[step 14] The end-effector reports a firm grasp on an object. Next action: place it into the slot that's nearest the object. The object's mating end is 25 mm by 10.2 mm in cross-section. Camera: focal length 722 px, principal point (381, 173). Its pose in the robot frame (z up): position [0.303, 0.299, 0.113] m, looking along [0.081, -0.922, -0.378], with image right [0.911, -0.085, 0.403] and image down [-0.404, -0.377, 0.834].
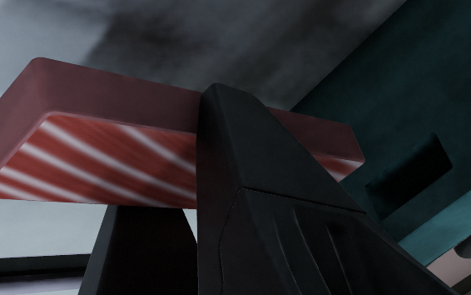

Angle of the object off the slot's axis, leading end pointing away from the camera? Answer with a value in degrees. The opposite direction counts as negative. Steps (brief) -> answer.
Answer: Leading end at (323, 171)
50 mm back along its center line: (142, 147)
If it were straight, that would be at (138, 151)
The difference has a component of 3.2 px nearer to the camera
At about 3.27 px/mm, that's 3.2 / 3.27 = 1.0 mm
Its back end leans asin(1.0 / 50) = 1° that way, so its leading end points further from the camera
Answer: +1
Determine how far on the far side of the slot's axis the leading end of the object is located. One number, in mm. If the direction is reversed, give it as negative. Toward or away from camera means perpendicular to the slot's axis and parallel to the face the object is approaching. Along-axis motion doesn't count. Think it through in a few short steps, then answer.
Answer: Leading end at (323, 171), slot at (406, 177)
Gap along the axis ≈ 22.7 mm
Pushed straight in, it lands at (381, 177)
Its miss has a component of 25.3 px further from the camera
Scale that way ≈ 3.13 px/mm
Offset = 25.3 / 3.13 = 8.1 mm
Answer: +8.1
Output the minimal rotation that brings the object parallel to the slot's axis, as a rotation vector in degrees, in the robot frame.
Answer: [0, 0, 1]
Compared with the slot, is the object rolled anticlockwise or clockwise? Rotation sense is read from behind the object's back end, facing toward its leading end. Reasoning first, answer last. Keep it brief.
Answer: Across its leading end, its midline runs from (315, 152) to (330, 189)
Matched to the slot, that would run from (315, 153) to (331, 189)
So it's rolled about 2° clockwise
Answer: clockwise
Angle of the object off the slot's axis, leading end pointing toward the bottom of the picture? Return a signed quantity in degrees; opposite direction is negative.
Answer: +1
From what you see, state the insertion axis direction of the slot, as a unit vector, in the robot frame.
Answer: [0.59, -0.81, 0.00]
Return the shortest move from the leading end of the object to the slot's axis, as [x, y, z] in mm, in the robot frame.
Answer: [5.5, 4.0, 4.5]
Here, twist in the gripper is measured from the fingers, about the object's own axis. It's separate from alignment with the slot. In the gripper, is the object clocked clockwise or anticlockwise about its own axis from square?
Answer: clockwise
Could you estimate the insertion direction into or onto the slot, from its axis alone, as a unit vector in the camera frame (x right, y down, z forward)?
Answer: [0.60, 0.07, 0.79]
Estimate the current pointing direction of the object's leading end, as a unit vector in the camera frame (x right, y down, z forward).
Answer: [0.59, 0.08, 0.81]
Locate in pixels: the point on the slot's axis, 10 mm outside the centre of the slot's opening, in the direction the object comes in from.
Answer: (382, 174)
